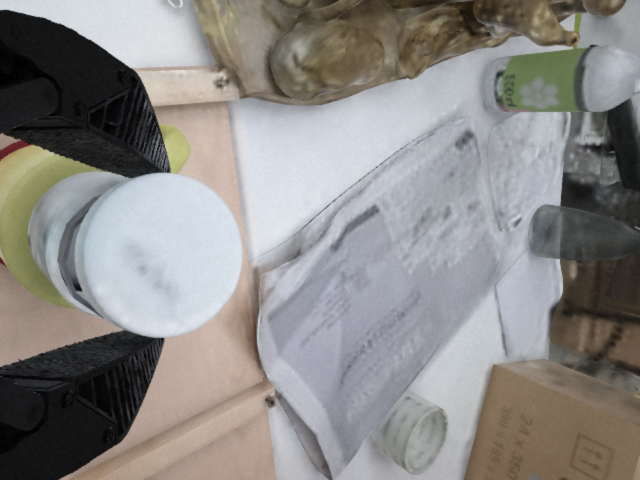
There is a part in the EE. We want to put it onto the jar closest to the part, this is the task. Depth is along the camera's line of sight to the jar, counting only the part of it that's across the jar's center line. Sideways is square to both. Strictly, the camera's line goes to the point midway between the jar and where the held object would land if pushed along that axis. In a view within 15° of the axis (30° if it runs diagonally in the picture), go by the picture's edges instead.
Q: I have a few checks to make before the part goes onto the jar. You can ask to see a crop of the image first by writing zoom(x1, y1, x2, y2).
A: zoom(10, 130, 270, 390)
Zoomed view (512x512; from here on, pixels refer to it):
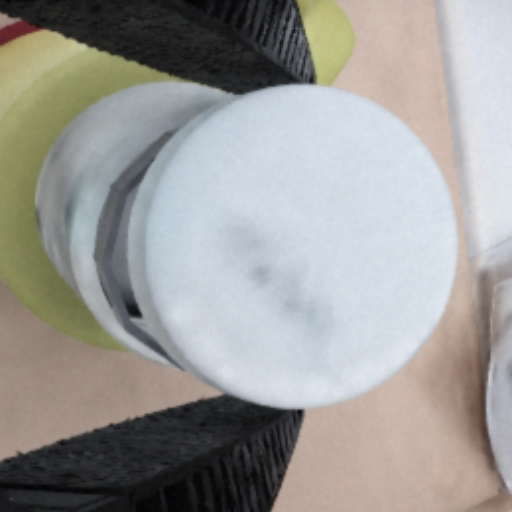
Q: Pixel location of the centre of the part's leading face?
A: [297, 245]
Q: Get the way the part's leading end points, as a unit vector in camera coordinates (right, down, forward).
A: [-0.67, 0.01, 0.74]
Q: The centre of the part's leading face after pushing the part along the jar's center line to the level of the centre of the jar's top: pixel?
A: [270, 230]
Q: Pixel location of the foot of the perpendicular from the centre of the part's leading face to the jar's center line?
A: [276, 266]
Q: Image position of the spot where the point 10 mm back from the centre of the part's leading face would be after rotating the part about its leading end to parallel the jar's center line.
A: [319, 257]
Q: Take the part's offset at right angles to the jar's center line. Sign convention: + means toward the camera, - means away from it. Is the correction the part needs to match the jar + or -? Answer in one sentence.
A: The correction is +.
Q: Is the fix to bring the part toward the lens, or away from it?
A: Toward the lens, 1.1 mm.
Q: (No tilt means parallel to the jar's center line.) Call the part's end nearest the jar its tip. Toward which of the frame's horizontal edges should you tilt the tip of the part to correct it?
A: Toward the top edge
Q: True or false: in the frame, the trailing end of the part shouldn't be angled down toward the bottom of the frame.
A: False
